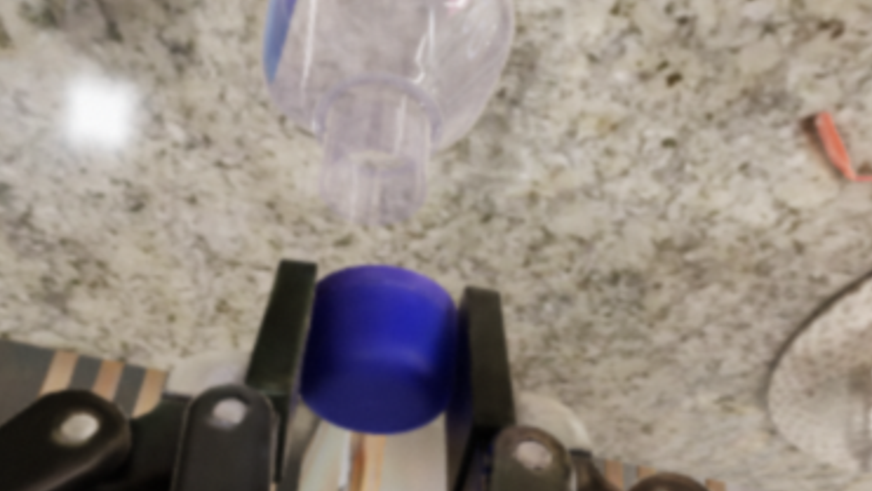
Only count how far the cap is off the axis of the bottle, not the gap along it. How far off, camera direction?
2.3 mm too far from the camera.

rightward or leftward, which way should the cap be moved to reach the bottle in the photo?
leftward

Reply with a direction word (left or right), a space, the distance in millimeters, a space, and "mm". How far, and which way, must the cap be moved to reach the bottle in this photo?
left 4.2 mm
